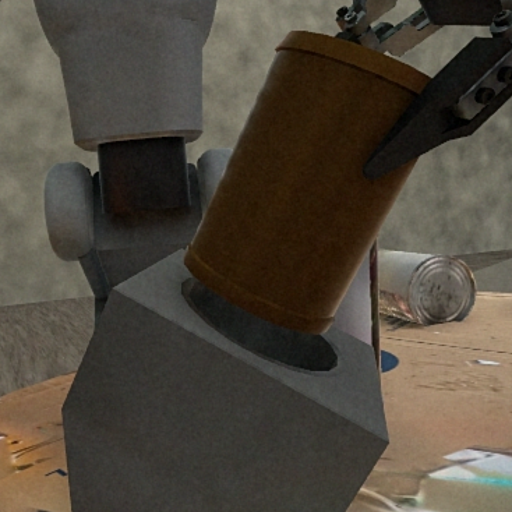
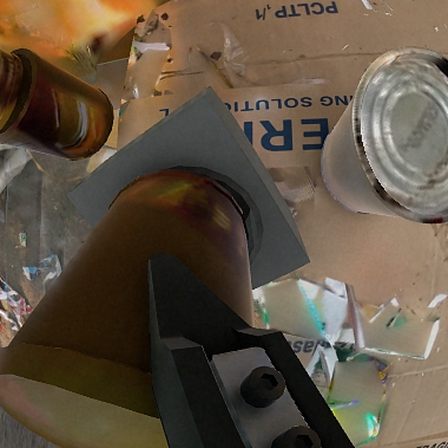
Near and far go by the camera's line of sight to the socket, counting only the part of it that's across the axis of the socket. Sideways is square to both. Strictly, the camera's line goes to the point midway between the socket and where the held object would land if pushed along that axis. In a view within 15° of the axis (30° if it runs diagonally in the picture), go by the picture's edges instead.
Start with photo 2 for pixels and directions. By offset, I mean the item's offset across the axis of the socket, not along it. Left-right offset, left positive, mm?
7.1 mm
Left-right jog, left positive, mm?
-7.1 mm
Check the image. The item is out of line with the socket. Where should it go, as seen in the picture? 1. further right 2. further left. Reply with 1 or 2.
1
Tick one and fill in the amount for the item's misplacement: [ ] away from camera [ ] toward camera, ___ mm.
Toward camera, 6.0 mm
